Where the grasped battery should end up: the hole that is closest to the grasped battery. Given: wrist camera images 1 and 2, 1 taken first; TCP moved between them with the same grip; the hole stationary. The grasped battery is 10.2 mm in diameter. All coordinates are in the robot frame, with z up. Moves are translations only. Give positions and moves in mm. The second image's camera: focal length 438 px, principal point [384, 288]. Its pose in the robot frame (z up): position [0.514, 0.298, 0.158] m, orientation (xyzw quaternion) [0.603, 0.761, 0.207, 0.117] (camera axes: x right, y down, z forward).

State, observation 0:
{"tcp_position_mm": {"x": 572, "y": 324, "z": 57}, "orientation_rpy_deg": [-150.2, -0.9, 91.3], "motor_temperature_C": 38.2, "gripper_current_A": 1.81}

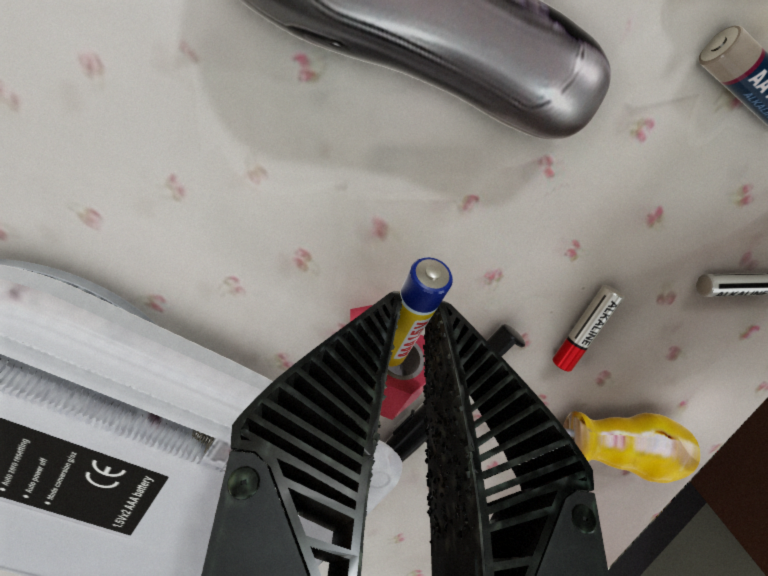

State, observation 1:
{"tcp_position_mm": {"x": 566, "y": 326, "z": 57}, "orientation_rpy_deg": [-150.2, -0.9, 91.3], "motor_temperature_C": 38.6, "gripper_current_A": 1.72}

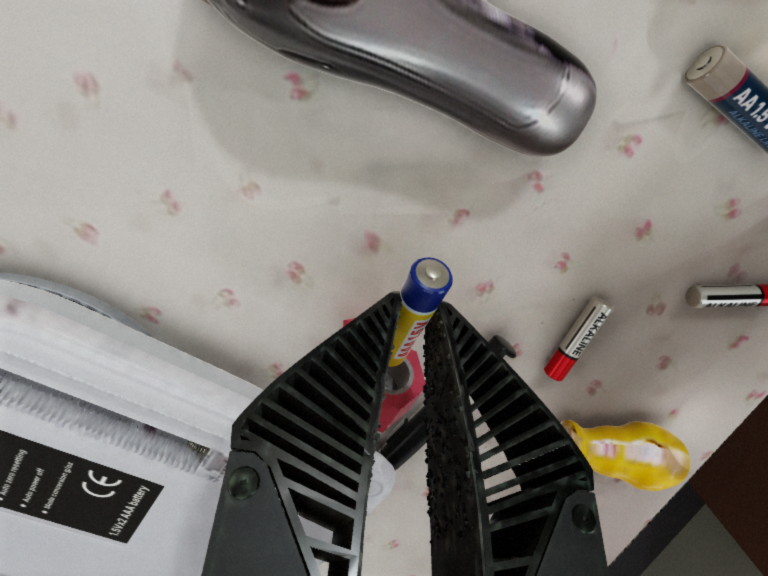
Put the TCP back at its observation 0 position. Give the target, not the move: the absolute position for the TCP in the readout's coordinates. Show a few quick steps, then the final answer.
Now at {"x": 566, "y": 326, "z": 57}
Move by {"x": 6, "y": -2, "z": 0}
x: 566 + 6 = 572
y: 326 - 2 = 324
z: 57 + 0 = 57
=> {"x": 572, "y": 324, "z": 57}
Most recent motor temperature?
38.6 C
